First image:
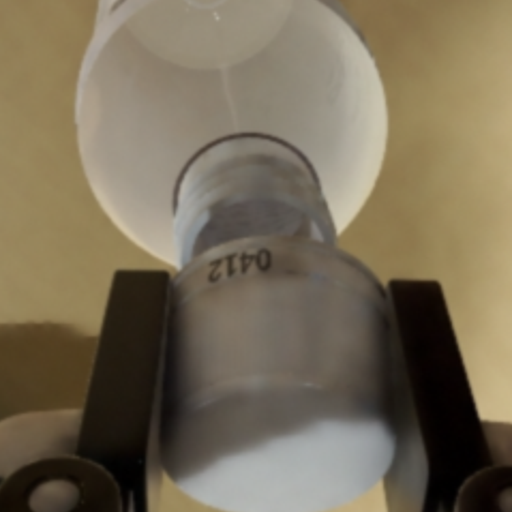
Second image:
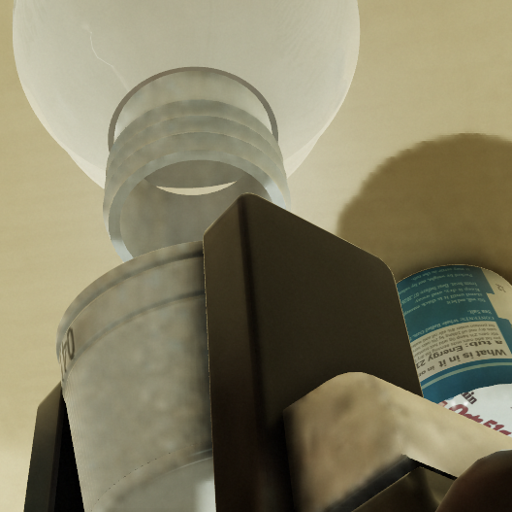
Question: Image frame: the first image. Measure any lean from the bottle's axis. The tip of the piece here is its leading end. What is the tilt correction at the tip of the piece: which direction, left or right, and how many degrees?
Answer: Left, 8°
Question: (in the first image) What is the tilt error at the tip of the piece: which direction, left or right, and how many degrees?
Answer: Right, 8°
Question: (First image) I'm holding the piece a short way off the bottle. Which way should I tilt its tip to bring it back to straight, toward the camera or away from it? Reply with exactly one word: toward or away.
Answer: away
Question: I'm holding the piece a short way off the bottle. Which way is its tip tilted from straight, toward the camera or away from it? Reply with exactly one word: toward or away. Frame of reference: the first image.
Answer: toward
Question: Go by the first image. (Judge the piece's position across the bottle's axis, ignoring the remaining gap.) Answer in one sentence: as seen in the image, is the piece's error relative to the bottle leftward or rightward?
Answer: Its error is rightward.
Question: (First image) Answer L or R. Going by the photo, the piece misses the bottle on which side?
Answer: R
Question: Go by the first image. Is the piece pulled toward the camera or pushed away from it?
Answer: pulled
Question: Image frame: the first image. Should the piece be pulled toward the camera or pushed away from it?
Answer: pushed
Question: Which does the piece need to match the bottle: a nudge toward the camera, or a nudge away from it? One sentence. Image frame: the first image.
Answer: It needs a nudge away from the camera.
